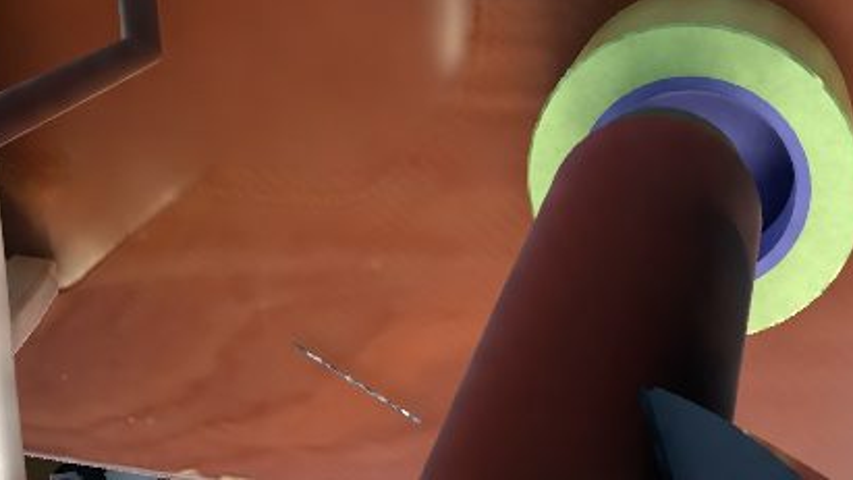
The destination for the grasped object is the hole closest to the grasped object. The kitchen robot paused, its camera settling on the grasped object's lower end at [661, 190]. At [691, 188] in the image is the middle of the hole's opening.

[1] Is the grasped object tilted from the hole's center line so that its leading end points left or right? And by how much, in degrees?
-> 0 degrees
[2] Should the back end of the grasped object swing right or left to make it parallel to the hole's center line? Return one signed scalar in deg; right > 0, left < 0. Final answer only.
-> 0
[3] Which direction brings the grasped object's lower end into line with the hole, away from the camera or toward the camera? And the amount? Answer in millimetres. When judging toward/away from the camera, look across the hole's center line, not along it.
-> Away, 3 mm
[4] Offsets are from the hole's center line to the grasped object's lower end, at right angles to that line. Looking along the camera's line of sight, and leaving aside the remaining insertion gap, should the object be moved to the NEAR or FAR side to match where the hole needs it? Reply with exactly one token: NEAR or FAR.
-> FAR
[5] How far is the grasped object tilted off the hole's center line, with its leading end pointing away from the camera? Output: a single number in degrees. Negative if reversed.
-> 1
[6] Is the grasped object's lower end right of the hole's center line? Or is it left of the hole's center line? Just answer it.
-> Left
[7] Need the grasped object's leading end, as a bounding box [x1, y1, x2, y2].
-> [576, 106, 750, 272]
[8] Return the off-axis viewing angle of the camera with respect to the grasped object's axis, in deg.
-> 22 degrees
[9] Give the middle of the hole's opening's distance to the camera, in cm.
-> 20.0 cm
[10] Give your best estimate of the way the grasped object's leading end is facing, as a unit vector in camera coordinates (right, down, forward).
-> [0.17, -0.21, 0.96]
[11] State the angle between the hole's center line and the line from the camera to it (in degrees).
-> 23 degrees
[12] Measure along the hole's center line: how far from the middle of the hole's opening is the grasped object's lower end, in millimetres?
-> 12 mm
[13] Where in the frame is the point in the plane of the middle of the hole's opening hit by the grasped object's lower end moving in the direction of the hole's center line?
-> [668, 167]
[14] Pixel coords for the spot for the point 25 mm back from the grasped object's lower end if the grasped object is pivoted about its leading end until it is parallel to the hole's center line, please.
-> [643, 252]
